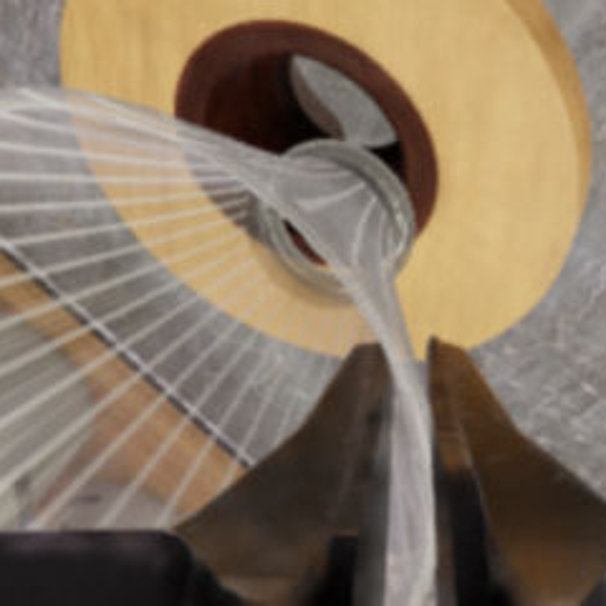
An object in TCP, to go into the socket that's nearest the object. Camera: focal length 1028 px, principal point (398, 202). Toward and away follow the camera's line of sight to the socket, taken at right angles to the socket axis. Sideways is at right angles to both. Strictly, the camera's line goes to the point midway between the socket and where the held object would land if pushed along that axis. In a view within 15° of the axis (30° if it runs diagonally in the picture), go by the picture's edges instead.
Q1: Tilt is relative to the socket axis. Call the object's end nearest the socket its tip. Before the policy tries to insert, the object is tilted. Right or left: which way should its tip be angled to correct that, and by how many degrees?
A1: Left, 7 degrees
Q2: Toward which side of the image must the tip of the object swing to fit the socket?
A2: Left
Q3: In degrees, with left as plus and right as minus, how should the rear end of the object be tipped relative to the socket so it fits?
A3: -7°
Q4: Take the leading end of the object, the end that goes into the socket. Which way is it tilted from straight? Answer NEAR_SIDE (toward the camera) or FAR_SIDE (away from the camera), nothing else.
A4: FAR_SIDE
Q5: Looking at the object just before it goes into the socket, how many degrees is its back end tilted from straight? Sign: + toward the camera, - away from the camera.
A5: +11°
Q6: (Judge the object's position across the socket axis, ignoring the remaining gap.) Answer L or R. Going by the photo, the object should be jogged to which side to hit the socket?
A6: L
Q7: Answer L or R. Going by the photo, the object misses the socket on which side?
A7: R
